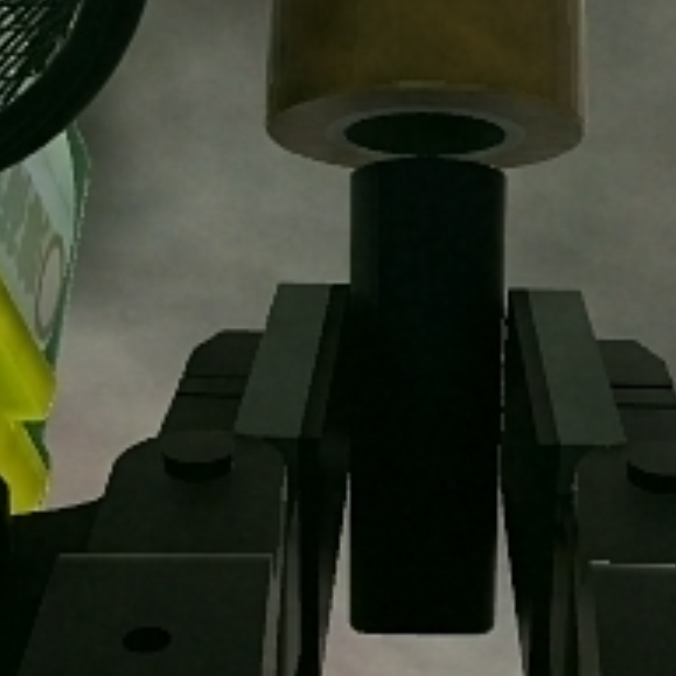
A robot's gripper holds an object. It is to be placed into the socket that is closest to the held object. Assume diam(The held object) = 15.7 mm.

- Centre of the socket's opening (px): [425, 135]
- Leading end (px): [428, 176]
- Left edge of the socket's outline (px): [344, 134]
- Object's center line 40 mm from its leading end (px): [422, 594]
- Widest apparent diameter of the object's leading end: 158 px
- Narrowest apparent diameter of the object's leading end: 39 px
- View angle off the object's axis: 76°
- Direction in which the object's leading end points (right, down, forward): [0.02, -0.97, 0.26]
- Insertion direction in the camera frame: [0.01, -0.97, 0.26]
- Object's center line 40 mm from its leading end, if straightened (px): [422, 594]
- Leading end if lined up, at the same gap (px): [424, 199]
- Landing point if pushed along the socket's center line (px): [429, 109]
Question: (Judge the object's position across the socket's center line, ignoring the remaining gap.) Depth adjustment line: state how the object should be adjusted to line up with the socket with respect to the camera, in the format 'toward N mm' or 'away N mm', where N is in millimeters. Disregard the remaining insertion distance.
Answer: away 9.7 mm
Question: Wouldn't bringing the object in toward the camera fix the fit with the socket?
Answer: No
